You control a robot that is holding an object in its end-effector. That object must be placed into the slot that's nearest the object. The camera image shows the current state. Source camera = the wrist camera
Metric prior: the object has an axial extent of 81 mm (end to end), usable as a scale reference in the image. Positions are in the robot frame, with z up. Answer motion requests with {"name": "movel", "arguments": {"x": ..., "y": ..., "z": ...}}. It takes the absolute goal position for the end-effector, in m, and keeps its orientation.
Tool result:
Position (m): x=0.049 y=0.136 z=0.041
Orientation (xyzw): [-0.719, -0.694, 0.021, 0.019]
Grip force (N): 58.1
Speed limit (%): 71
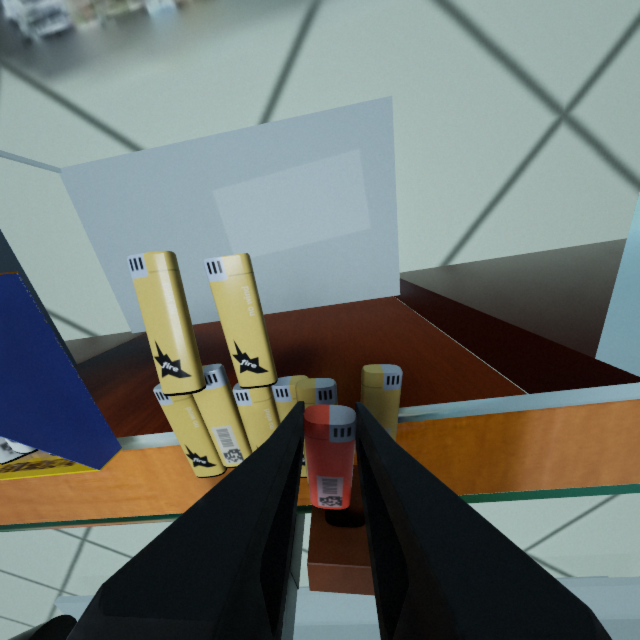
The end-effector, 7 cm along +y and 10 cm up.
{"name": "movel", "arguments": {"x": 0.049, "y": 0.206, "z": 0.141}}
